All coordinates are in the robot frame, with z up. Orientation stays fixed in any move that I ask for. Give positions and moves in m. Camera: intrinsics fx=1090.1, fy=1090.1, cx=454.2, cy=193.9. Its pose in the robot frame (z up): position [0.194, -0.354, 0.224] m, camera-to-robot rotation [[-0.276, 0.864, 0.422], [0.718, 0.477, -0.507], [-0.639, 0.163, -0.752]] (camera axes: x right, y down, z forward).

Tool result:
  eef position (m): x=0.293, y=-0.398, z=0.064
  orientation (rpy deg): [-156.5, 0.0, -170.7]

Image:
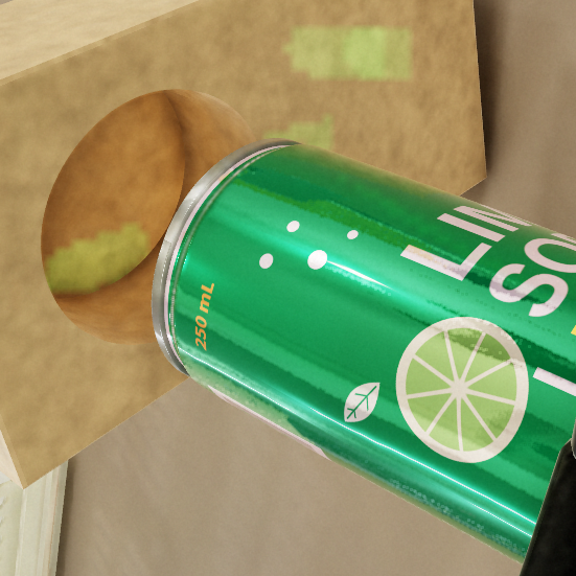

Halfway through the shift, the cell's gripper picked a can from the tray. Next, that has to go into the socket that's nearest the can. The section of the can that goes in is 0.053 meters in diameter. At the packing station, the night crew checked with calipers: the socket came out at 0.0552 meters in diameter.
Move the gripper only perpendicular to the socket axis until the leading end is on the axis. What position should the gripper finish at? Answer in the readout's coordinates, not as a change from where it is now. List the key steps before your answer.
Now at x=0.293, y=-0.398, z=0.064
Move by x=-0.003, y=-0.001, z=0.004
x: 0.293 - 0.003 = 0.290
y: -0.398 - 0.001 = -0.399
z: 0.064 + 0.004 = 0.068
Final answer: x=0.290, y=-0.399, z=0.068
